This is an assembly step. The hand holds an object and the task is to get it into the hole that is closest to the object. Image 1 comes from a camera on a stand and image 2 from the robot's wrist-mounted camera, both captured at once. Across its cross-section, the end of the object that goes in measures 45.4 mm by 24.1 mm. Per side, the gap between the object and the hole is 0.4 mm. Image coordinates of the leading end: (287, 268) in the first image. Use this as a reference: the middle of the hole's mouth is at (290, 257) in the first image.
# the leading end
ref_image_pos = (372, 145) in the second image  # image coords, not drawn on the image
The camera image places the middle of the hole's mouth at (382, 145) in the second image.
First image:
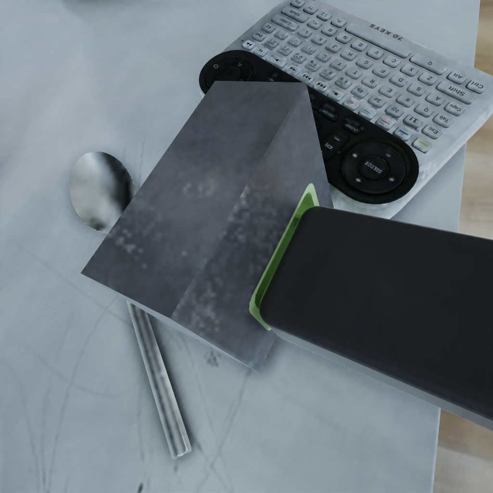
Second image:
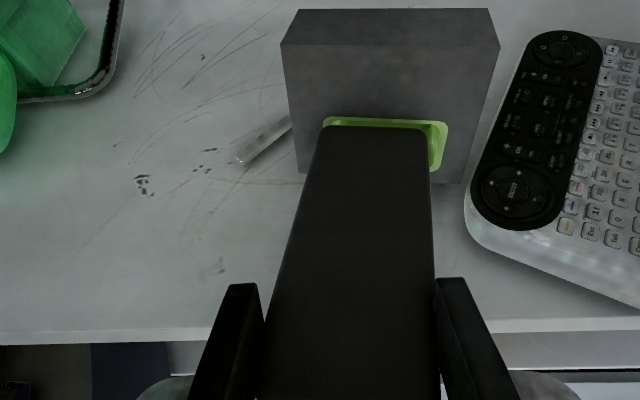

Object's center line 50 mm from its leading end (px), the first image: (443, 316)
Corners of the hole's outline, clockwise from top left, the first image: (309, 187), (320, 224), (273, 324), (252, 301)
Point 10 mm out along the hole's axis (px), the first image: (316, 265)
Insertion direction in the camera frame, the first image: [-0.83, -0.26, 0.50]
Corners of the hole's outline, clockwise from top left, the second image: (329, 119), (441, 124), (432, 169), (331, 163)
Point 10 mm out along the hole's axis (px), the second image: (381, 160)
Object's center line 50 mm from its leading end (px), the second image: (362, 233)
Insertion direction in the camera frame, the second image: [0.17, -0.73, 0.66]
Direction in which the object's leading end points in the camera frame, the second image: [0.17, -0.72, 0.68]
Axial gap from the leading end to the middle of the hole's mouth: 1.0 mm
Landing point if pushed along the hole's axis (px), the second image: (372, 144)
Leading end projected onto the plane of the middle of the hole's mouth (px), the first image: (285, 267)

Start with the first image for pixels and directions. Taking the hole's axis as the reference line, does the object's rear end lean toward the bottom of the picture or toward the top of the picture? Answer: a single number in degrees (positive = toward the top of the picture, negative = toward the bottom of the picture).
0.6

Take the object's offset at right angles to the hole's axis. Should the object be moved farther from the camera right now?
Yes

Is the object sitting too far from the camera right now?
No

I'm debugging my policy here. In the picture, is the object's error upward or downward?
Downward

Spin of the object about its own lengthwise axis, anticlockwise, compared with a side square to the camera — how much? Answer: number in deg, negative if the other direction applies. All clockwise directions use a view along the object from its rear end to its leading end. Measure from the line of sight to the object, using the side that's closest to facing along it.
-19.6

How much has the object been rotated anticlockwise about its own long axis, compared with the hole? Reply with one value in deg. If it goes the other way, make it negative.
0.4

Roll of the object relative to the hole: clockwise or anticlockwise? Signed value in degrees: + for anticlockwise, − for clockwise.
0.4

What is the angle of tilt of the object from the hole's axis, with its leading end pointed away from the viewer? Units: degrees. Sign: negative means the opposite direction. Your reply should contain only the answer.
1.0

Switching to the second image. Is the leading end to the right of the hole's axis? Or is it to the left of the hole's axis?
Left
